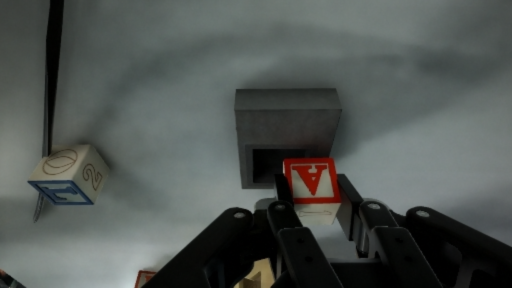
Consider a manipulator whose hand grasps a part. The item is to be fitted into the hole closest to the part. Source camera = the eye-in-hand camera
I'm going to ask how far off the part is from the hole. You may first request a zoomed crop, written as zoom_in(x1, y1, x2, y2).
zoom_in(210, 110, 380, 280)
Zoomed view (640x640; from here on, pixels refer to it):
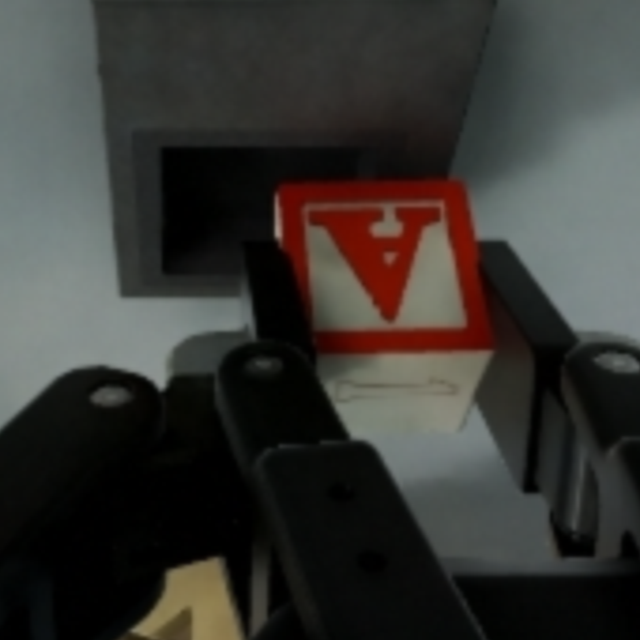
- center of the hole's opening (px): (263, 215)
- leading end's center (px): (361, 230)
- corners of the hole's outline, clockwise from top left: (156, 146), (381, 145), (356, 275), (162, 276)
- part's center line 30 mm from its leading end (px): (383, 395)
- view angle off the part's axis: 58 degrees
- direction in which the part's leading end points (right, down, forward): [0.00, -0.79, 0.62]
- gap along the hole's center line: 1.6 mm
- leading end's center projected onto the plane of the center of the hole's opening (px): (360, 222)

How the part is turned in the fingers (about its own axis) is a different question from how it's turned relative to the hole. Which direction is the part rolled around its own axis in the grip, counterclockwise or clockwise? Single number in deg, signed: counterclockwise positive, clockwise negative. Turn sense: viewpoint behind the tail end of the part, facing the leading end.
2

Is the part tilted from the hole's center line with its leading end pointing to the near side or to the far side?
near side

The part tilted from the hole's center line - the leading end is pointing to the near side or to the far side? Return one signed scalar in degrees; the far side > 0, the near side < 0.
-5

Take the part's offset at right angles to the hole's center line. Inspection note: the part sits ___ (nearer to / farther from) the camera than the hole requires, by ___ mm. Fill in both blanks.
Farther from, 4.4 mm

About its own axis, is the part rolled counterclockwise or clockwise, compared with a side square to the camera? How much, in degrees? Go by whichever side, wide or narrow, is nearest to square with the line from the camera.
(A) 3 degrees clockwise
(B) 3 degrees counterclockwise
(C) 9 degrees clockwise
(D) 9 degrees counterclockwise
C
